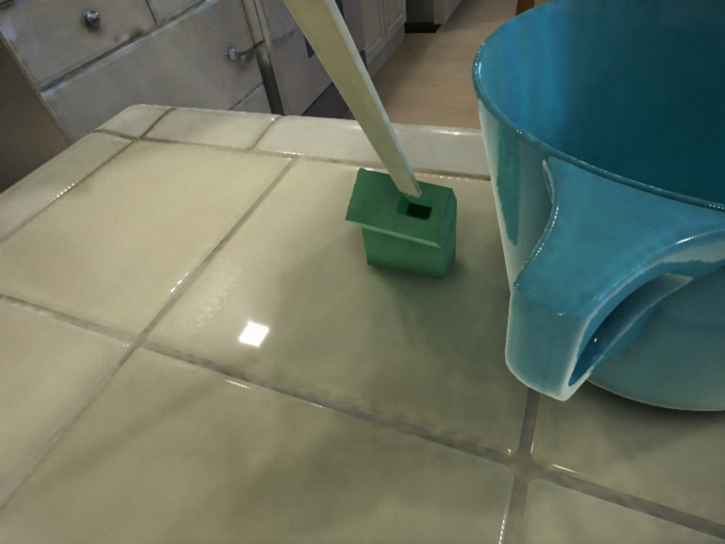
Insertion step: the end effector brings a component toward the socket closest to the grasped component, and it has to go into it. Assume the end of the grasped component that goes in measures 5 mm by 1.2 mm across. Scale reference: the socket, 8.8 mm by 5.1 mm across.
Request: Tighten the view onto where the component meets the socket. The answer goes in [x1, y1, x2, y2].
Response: [370, 110, 490, 230]
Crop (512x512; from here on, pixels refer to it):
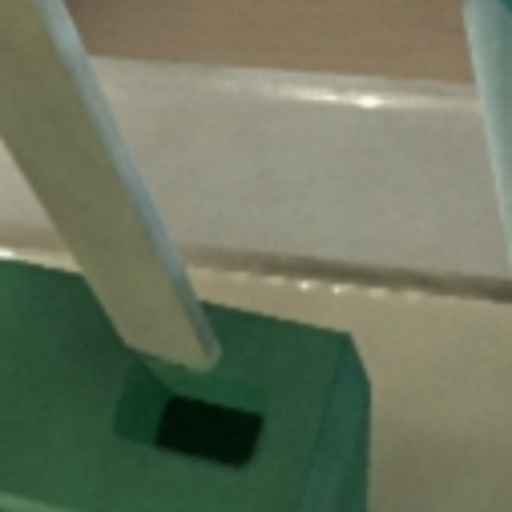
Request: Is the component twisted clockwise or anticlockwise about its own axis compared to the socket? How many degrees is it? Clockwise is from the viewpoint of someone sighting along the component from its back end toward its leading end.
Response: clockwise, 4 degrees
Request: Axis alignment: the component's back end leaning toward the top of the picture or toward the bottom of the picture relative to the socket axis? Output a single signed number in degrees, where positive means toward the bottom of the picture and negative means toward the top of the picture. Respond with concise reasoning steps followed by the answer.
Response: Leading end at (174, 348)
20 mm back along its center line: (91, 201)
If it were straight, that would be at (85, 244)
The difference has a component of 43.1 px toward the top of the picture
At about 25.13 px/mm, that's 43.1 / 25.13 = 1.7 mm
Its back end leans asin(1.7 / 20) = 5° that way, so its leading end points toward the bottom of the picture
So: -5
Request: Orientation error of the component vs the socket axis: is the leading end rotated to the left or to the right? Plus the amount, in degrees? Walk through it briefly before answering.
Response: Leading end at (174, 348)
20 mm back along its center line: (91, 201)
If it were straight, that would be at (85, 244)
The difference has a component of 5.1 px to the right
At about 25.1 px/mm, that's 5.1 / 25.1 = 0.2 mm
Its back end leans asin(0.2 / 20) = 1° that way, so its leading end points to the left
So: left, 1 degree
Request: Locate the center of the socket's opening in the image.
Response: (189, 411)
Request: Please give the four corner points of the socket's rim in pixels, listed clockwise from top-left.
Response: (131, 354), (272, 387), (248, 470), (108, 435)
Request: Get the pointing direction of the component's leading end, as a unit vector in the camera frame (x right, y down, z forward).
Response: [0.26, 0.12, 0.96]
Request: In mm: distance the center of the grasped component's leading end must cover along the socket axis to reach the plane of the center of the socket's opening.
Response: Unclear from nearly end-on: roughly 14 to 27 mm. A side view would help.
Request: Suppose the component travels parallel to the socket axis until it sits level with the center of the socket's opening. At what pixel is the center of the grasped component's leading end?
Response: (234, 419)
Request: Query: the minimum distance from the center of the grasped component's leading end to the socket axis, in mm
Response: 2.7 mm
